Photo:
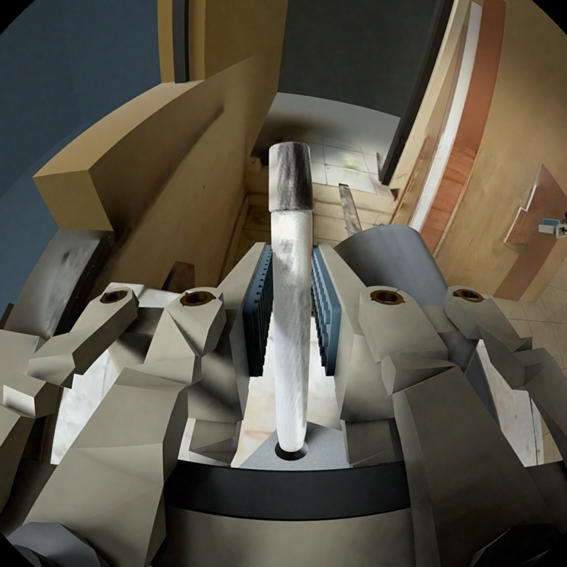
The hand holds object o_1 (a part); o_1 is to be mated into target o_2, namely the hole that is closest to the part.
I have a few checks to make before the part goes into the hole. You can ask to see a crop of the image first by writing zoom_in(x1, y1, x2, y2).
zoom_in(240, 380, 350, 490)
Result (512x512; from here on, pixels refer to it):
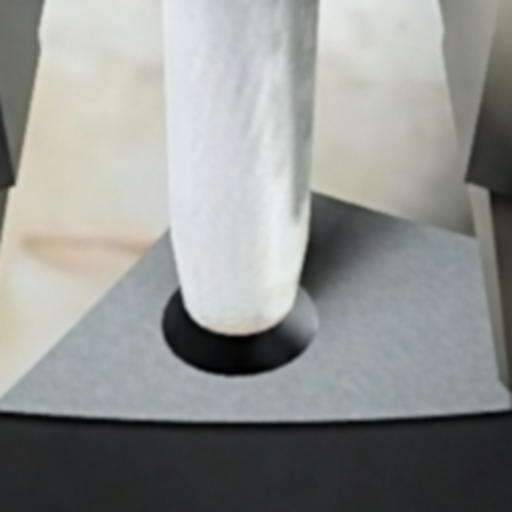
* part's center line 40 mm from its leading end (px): x=238, y=25
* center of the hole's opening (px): x=237, y=317
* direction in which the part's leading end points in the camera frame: [0.01, 0.98, 0.21]
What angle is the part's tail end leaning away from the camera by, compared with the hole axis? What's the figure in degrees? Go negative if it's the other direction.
-0.6
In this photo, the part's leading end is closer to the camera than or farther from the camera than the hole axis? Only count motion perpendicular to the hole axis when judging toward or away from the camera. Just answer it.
farther
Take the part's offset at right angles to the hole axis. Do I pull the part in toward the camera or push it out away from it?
Pull it in toward the camera, 1.9 mm.
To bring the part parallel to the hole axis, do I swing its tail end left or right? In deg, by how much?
left, 0.9°
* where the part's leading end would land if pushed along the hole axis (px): x=237, y=306
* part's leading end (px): x=237, y=298
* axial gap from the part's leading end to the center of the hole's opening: 1.4 mm
